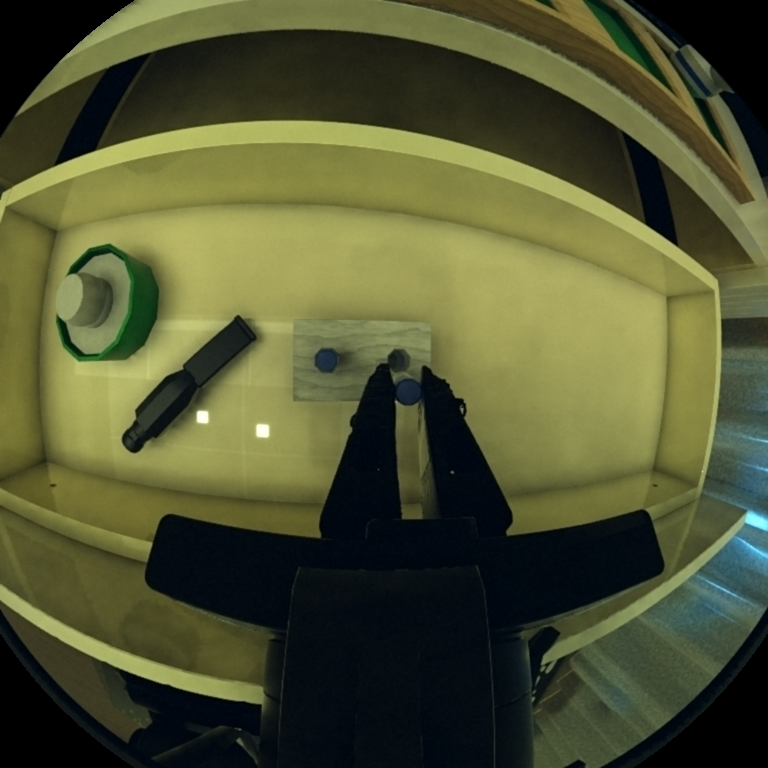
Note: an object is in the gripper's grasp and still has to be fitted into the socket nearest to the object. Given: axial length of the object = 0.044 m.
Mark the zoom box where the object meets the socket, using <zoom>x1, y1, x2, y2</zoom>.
<zoom>370, 340, 470, 440</zoom>
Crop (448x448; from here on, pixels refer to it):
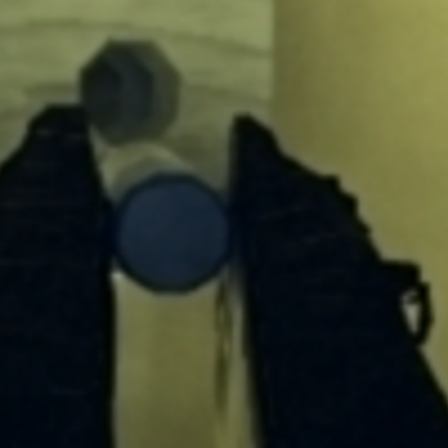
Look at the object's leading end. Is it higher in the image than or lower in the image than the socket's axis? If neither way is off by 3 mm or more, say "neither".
lower
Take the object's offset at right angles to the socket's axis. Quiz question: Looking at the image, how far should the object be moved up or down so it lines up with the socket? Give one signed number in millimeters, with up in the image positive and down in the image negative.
+9 mm
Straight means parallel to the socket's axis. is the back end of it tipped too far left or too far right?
left
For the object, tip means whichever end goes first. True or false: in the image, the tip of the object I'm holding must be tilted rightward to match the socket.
False
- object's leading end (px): (140, 185)
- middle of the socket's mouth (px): (130, 93)
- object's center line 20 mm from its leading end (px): (152, 203)
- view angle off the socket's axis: 13°
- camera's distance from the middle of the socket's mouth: 14.1 cm
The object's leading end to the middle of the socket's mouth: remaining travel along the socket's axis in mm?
Hard to tell when looking along the axis: probably 0 to 7 mm. A side view would help.
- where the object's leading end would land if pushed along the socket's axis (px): (137, 185)
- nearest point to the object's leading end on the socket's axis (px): (133, 94)
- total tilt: 10°
